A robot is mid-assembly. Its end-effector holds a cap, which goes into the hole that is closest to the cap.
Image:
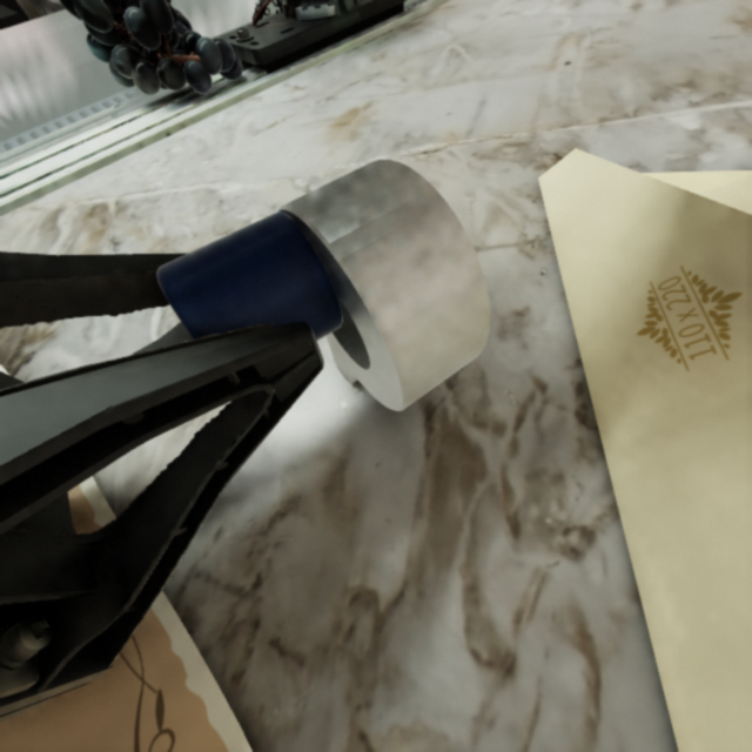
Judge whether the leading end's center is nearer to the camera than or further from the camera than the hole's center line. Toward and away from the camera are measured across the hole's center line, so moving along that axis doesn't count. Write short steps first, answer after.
Leading end at [309, 274], hole at [336, 321]
Gap along the axis ≈ 0.9 mm
Pushed straight in, it lands at [313, 272]
Its miss has a component of 4.3 px nearer to the camera
Scale that way ≈ 0.94 px/mm
Offset = 4.3 / 0.94 = 4.6 mm
So: nearer
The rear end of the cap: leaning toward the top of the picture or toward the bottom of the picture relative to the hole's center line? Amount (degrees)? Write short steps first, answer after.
Leading end at [309, 274]
20 mm back along its center line: [223, 319]
If it were straight, that would be at [225, 320]
The difference has a component of 2.0 px toward the top of the picture
At about 5.3 px/mm, that's 2.0 / 5.3 = 0.4 mm
Its rear end leans asin(0.4 / 20) = 1° that way, so its leading end points toward the bottom of the picture
So: up, 1 degree
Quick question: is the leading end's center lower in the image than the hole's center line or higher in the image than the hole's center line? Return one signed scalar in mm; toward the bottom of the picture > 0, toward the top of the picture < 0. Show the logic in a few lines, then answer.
Leading end at [309, 274], hole at [336, 321]
Gap along the axis ≈ 0.9 mm
Pushed straight in, it lands at [313, 272]
Its miss has a component of 54.0 px toward the top of the picture
Scale that way ≈ 4.55 px/mm
Offset = 54.0 / 4.55 = 11.9 mm
So: -11.9
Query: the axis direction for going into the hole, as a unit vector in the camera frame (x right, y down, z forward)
[0.81, -0.54, 0.22]
